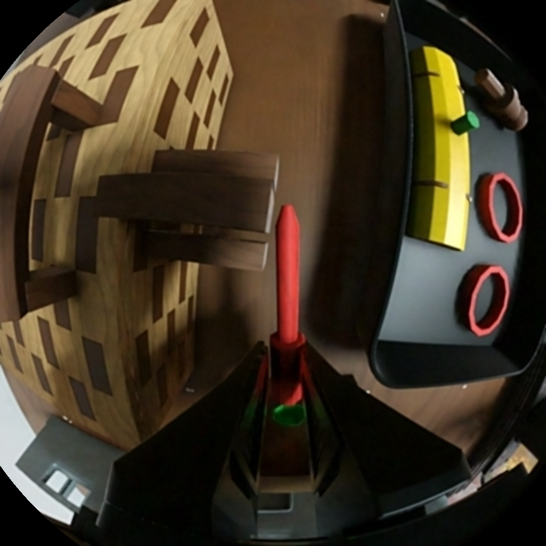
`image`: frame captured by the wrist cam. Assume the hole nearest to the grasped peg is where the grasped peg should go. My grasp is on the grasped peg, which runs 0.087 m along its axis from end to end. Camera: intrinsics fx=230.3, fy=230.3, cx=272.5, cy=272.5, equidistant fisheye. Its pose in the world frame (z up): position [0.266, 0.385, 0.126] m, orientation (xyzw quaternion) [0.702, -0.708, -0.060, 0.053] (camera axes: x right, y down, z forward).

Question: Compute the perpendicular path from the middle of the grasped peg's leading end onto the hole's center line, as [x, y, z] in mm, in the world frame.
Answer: [0.0, -2.1, -0.1]
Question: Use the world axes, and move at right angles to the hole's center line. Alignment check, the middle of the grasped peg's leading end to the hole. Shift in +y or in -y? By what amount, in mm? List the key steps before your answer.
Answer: Move right ≈ 2.1 mm, along [0.00, -1.00, 0.06]
Move away from the camera ≈ 0.2 mm, along [0.00, -0.06, -1.00]
y: 2.1 × -1.0 + 0.2 × -0.06 = -2.1 mm
So: -y, 2.1 mm
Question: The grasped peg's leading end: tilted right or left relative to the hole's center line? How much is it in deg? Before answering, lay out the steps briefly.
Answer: Leading end at (286, 395)
50 mm back along its center line: (287, 306)
If it were straight, that would be at (287, 298)
The difference has a component of 0.0 px right
At about 2.55 px/mm, that's 0.0 / 2.55 = 0.0 mm
Its back end leans asin(0.0 / 50) = 0° that way
So: 0°
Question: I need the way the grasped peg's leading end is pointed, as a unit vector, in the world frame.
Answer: [-0.99, -0.01, -0.17]
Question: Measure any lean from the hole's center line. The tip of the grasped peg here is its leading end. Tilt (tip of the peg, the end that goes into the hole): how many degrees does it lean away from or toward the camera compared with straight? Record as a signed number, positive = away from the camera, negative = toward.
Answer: 10°
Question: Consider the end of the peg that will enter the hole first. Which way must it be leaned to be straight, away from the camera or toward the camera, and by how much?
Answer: Toward the camera, 10°
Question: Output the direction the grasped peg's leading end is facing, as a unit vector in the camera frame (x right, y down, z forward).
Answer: [0.02, 0.95, 0.32]
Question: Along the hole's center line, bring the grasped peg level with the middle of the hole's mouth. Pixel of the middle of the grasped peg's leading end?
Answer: (285, 414)
